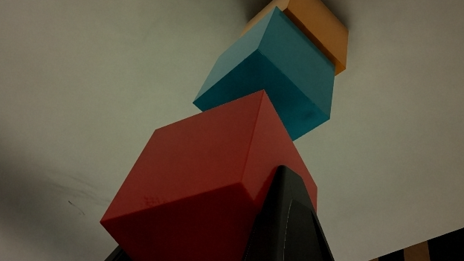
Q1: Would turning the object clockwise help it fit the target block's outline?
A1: No.
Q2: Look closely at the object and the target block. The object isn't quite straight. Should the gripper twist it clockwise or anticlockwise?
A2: anticlockwise
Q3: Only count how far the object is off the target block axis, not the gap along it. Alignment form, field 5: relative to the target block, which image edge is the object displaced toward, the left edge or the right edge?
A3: Left edge
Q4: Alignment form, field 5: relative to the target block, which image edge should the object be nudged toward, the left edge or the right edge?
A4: Right edge
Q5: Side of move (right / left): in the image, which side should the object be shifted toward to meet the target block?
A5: Right
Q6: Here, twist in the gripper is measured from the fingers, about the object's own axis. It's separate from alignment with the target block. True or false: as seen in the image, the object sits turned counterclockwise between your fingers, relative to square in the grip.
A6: False
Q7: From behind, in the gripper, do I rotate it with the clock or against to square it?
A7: against
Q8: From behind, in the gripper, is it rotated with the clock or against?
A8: with
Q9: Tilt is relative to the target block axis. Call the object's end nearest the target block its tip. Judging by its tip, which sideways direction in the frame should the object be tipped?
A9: Right
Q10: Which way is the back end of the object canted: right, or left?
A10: It's canted right.
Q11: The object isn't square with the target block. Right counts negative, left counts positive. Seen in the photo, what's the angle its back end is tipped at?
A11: -3°
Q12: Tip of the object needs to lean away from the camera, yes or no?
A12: No
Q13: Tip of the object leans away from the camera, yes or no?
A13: Yes
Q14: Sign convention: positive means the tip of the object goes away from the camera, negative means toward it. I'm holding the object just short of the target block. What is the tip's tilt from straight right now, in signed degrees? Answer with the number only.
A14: 5
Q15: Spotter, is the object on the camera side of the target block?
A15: Yes
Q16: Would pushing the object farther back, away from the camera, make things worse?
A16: No
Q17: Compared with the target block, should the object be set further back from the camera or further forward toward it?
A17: Further back
